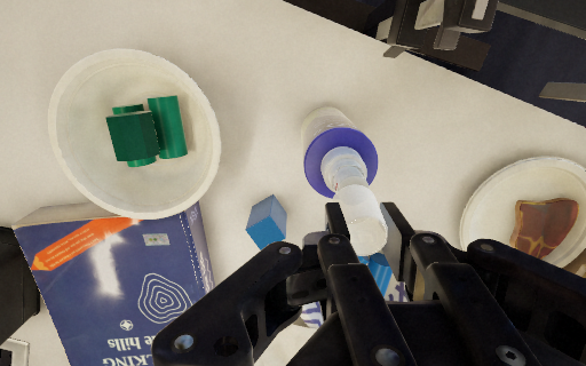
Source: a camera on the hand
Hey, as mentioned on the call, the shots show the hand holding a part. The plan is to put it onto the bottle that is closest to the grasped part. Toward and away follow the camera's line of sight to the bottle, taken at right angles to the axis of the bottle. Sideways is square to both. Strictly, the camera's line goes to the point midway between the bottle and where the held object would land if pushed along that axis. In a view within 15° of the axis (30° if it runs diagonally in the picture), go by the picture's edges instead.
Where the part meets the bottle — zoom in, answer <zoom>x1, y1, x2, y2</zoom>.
<zoom>280, 140, 400, 260</zoom>
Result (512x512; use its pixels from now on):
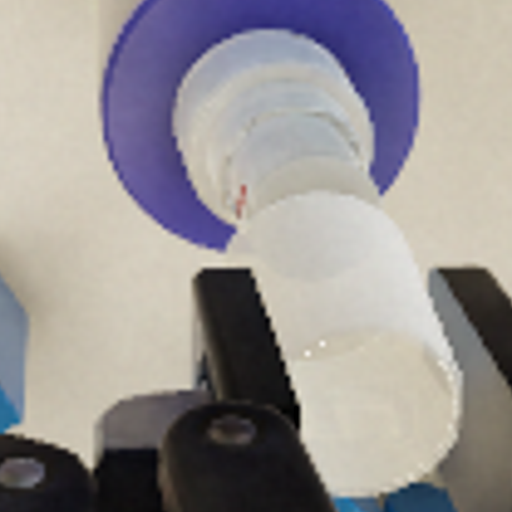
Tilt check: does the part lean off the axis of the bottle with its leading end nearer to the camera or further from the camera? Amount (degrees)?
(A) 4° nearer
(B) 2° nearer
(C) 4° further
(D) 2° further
A
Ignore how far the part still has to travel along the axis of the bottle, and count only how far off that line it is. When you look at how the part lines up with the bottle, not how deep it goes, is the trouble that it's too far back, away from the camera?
Yes
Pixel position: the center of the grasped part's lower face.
(314, 280)
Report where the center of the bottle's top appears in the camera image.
(314, 220)
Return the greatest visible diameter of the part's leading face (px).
197 px
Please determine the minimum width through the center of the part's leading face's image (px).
170 px
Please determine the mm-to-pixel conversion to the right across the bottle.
8.1
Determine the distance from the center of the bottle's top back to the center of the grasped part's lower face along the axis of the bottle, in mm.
2.0 mm
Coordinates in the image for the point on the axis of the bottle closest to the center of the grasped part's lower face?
(317, 225)
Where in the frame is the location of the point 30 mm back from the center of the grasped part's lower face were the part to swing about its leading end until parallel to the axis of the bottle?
(359, 389)
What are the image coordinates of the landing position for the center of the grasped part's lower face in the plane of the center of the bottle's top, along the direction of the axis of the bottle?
(312, 274)
